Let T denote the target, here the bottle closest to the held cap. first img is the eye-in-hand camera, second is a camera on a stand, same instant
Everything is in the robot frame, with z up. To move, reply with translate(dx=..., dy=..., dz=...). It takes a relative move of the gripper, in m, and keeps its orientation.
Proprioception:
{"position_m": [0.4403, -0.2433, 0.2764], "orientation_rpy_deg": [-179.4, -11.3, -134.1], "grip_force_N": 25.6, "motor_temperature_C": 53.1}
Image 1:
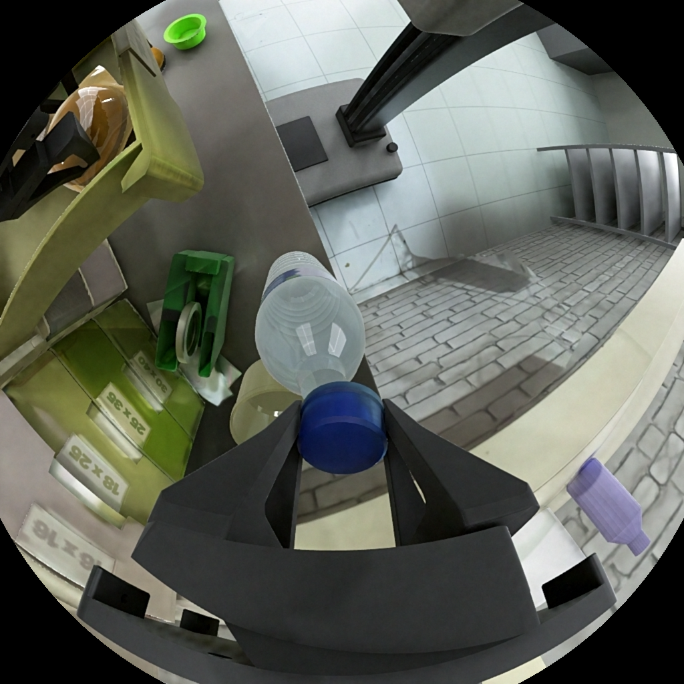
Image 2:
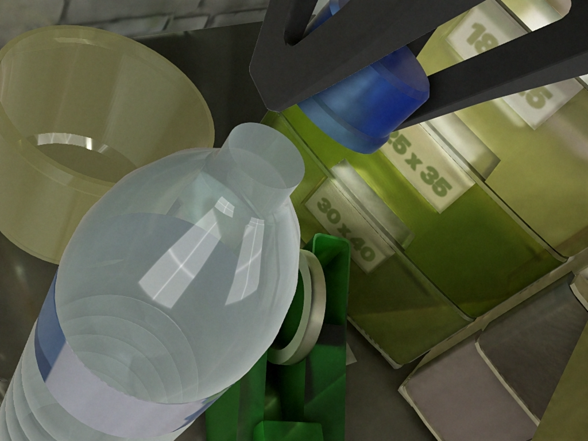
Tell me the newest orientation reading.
[-179.4, -11.3, -134.1]
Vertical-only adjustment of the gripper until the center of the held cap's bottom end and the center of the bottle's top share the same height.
translate(dx=0.0000, dy=0.0000, dz=-0.0334)
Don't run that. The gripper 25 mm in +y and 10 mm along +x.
translate(dx=0.0100, dy=0.0250, dz=0.0000)
